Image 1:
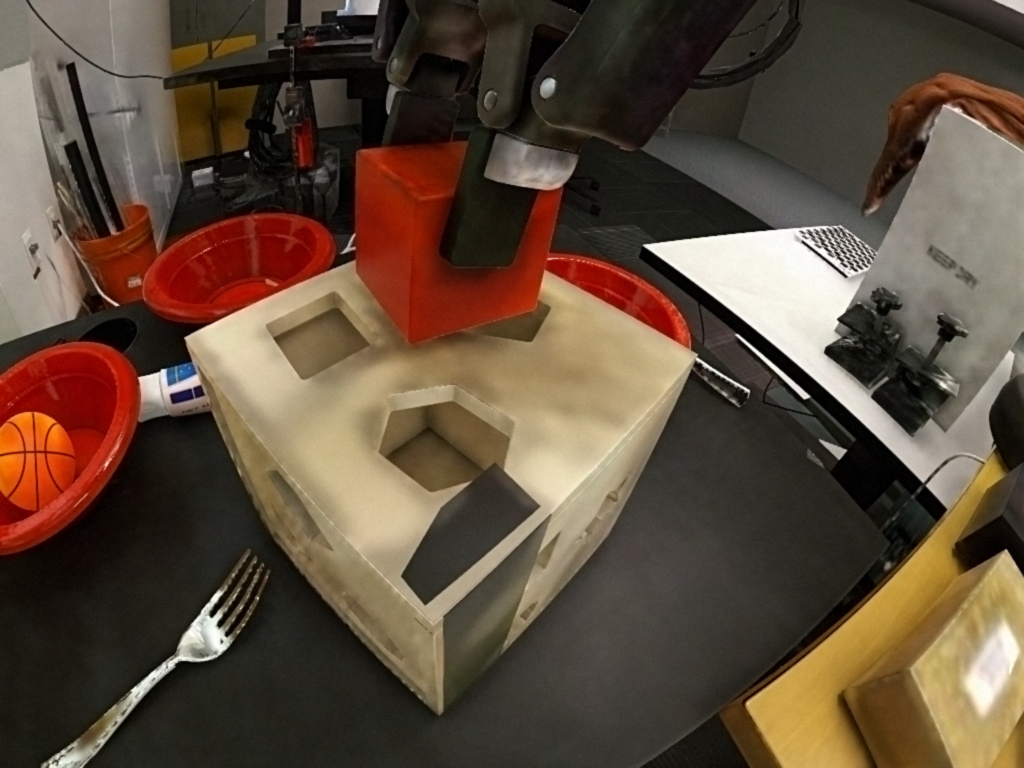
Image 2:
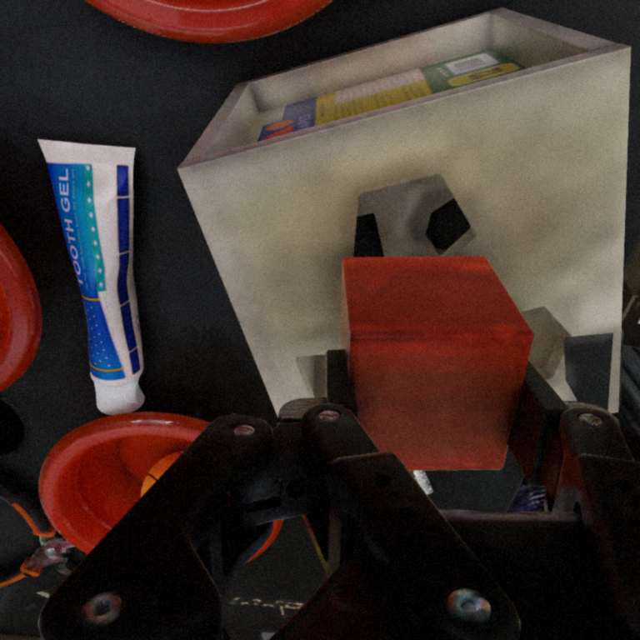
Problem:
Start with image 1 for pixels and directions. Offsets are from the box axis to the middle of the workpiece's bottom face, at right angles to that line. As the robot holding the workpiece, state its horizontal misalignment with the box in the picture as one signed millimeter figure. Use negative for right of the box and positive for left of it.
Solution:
+0.9 mm
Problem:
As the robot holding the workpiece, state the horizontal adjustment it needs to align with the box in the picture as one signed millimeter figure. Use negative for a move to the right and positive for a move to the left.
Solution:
-0.9 mm
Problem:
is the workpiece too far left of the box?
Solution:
yes
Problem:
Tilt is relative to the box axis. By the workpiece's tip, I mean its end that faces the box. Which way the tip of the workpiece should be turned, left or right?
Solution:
It should be turned to the right.
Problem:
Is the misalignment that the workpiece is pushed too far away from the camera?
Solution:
Yes
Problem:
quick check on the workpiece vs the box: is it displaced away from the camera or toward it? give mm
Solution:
away from the camera, 10.0 mm
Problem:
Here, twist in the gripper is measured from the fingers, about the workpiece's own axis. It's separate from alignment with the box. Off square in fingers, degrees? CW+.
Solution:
-2°
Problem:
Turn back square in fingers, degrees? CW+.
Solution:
+2°
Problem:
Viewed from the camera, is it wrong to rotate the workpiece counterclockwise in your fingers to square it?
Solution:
Yes
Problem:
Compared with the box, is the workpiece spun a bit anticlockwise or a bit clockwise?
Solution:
clockwise
